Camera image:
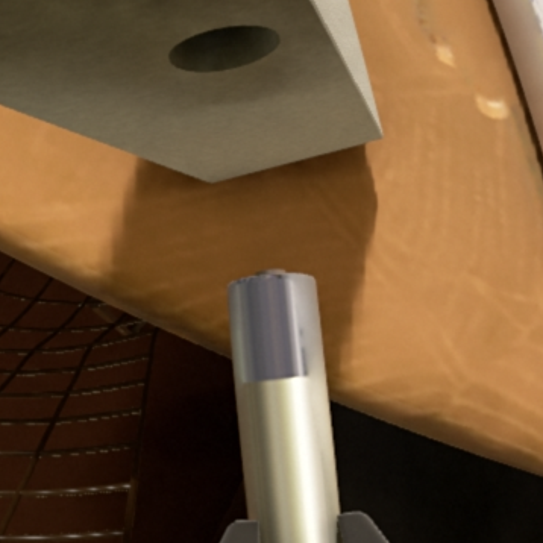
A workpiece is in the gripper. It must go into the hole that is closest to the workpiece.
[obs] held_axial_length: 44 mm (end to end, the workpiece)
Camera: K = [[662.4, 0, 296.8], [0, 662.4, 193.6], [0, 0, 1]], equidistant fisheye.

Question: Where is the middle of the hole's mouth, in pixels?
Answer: (224, 49)
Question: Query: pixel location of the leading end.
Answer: (269, 271)
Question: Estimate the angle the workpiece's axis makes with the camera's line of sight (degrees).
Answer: 79.3°
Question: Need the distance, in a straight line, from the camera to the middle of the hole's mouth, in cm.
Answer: 8.4 cm
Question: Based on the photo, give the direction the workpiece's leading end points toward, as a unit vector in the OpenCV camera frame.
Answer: [-0.10, -0.95, 0.29]
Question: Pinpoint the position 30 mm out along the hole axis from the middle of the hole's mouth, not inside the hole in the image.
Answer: (273, 287)
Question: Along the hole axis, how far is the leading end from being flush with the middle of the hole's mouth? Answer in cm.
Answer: 2.8 cm
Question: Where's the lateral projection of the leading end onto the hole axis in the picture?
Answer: (269, 271)
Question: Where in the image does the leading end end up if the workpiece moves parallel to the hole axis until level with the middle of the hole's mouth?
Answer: (224, 50)
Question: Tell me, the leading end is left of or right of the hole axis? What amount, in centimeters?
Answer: 0.0 cm
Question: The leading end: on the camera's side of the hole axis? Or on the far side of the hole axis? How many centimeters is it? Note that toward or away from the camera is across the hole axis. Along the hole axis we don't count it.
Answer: 0.0 cm
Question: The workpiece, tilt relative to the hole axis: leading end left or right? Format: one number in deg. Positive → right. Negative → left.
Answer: 6.6
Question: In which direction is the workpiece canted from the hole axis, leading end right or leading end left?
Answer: right
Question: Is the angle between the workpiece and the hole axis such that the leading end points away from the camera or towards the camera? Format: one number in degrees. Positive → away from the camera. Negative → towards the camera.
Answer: 7.7
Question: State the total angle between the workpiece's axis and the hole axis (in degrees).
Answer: 10.2°
